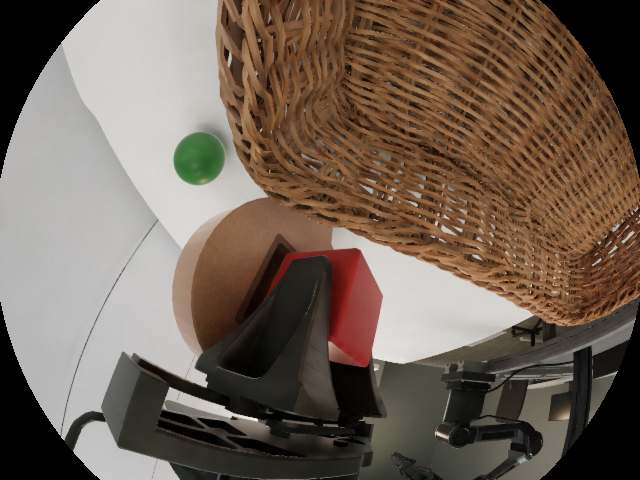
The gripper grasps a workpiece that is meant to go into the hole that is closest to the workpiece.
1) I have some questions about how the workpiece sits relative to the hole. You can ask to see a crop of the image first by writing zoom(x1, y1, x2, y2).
zoom(190, 180, 410, 400)
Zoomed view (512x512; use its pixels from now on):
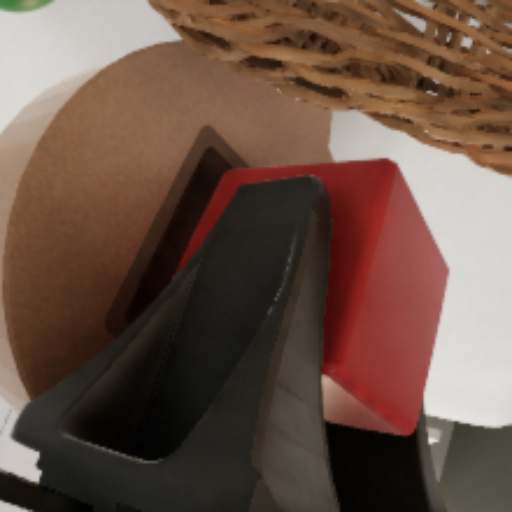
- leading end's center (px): [238, 293]
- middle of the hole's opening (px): [230, 274]
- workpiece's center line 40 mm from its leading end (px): [372, 303]
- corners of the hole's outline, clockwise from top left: [208, 142], [307, 240], [252, 390], [122, 319]
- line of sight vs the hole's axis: 46°
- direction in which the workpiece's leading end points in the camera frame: [-0.84, 0.09, 0.53]
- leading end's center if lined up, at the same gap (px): [240, 275]
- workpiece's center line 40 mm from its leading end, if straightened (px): [366, 307]
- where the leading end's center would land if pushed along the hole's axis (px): [228, 291]
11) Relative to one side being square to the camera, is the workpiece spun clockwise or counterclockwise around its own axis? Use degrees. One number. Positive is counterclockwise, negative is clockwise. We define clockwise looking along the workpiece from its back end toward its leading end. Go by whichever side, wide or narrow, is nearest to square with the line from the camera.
-25
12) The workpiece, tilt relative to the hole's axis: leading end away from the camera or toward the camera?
toward
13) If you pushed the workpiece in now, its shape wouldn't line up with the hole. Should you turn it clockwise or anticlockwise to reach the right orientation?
Turn it anticlockwise.
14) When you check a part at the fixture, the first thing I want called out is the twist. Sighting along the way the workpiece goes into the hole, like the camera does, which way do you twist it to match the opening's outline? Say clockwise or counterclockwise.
counterclockwise
